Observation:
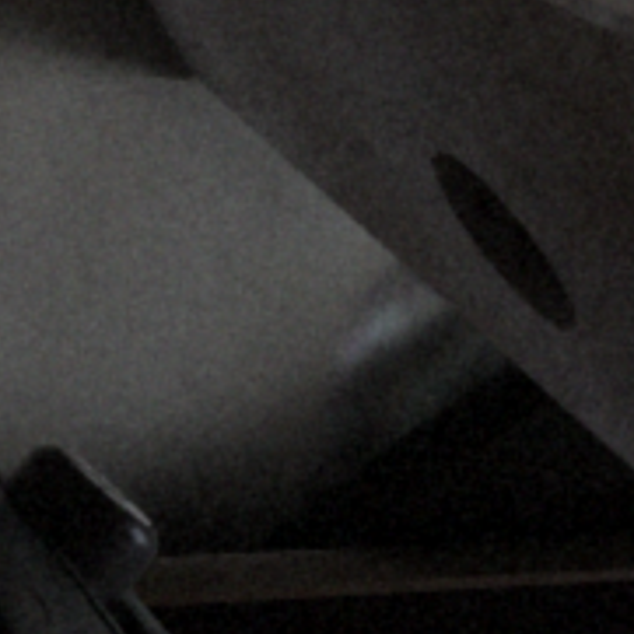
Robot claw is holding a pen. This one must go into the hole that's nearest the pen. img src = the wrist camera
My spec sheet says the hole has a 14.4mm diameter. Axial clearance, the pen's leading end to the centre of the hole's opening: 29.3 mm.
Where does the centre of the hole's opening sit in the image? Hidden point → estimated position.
(501, 241)
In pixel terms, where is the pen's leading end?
(106, 486)
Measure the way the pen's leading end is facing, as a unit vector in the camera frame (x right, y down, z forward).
[0.64, -0.74, 0.18]
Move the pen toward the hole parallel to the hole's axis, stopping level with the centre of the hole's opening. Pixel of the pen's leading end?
(484, 207)
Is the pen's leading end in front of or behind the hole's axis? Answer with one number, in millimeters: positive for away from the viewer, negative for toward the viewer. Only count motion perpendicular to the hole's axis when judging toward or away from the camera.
-2
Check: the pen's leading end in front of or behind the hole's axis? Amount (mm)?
in front, 2 mm
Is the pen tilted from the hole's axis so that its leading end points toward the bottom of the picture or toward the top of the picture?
up
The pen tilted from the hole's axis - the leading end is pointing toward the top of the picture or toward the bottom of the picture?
up
